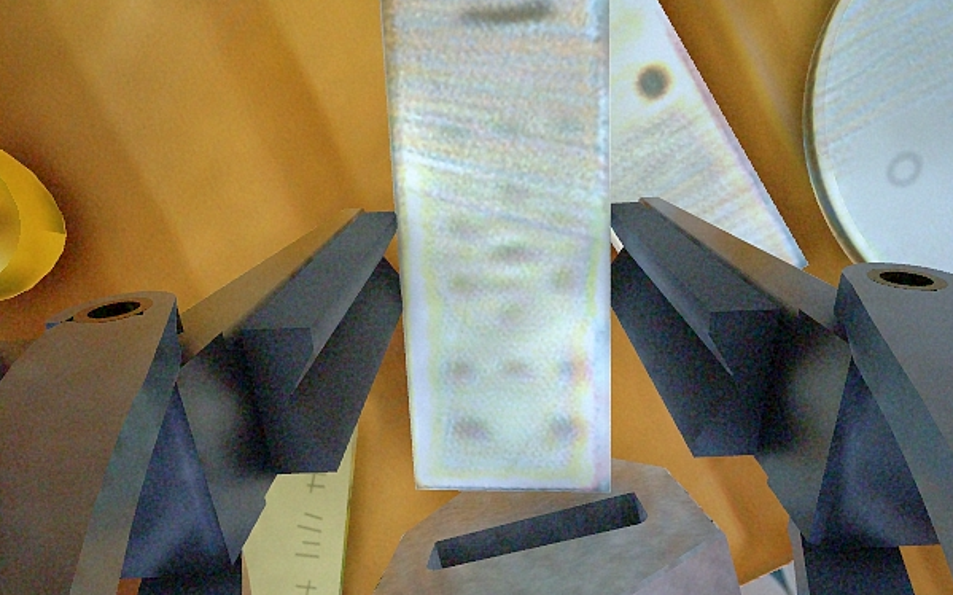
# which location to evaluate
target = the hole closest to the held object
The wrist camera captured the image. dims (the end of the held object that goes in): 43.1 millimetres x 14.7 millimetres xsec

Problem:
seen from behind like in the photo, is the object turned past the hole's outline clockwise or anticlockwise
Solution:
clockwise

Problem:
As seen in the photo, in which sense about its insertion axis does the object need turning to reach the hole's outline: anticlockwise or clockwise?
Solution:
anticlockwise

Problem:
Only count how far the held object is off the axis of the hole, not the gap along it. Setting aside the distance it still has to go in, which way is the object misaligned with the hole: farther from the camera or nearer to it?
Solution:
Farther

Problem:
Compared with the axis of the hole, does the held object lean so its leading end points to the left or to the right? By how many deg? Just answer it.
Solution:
left, 12°

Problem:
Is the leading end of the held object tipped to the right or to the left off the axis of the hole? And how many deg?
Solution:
left, 12°

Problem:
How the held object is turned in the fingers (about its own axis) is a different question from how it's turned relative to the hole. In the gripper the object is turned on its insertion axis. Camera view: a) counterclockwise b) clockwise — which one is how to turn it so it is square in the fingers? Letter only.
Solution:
a

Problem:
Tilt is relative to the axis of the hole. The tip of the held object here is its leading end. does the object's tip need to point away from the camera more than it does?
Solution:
no

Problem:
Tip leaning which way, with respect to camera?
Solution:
Away from the camera.

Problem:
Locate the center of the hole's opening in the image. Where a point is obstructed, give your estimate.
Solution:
(534, 532)

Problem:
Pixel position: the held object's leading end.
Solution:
(512, 482)

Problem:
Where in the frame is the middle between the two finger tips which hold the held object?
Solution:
(503, 248)

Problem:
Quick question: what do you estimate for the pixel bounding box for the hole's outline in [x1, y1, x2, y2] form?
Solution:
[426, 494, 646, 568]

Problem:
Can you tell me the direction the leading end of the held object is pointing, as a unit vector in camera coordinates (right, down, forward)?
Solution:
[0.04, 0.99, 0.13]

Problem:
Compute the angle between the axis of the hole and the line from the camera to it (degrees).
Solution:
68°

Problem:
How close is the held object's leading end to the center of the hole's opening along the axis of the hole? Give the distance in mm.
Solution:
7.3 mm

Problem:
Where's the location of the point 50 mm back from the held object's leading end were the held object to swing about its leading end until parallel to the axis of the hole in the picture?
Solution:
(455, 266)

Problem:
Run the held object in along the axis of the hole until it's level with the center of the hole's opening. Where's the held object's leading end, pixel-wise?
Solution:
(520, 513)
